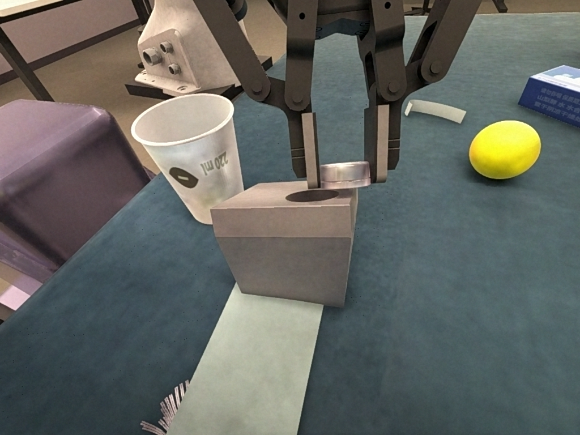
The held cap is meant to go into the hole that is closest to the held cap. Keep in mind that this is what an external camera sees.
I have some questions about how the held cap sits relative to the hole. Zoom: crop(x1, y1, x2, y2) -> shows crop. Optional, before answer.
crop(200, 70, 440, 310)
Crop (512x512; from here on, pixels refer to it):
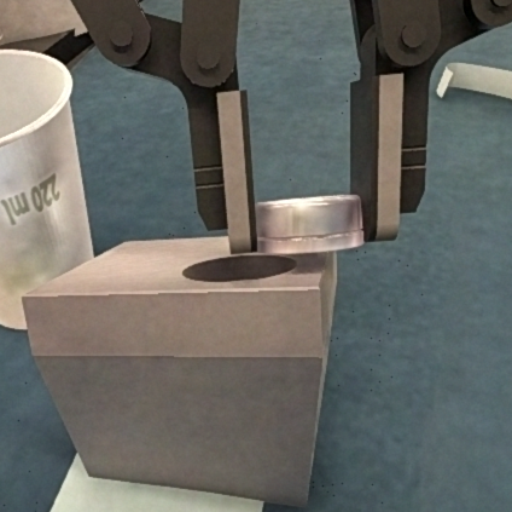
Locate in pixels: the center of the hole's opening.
(239, 267)
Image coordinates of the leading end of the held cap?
(307, 247)
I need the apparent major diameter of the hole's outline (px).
116 px
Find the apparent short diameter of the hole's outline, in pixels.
26 px
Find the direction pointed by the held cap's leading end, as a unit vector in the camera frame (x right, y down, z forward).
[0.09, 0.98, 0.19]
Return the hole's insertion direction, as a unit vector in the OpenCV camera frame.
[0.10, 0.95, 0.29]
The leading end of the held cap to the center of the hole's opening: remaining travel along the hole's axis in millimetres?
4.2 mm
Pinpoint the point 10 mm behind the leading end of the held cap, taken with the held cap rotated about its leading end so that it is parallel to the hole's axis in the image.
(305, 208)
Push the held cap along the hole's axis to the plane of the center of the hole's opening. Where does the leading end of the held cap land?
(308, 263)
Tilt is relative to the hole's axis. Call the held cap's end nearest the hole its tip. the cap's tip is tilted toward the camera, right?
yes
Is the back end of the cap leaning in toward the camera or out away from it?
away
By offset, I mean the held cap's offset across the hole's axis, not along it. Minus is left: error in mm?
17.9 mm
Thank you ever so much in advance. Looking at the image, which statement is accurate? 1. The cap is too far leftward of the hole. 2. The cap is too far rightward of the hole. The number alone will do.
2
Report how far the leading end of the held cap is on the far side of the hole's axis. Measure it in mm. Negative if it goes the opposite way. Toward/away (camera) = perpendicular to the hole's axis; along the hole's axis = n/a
-1.2
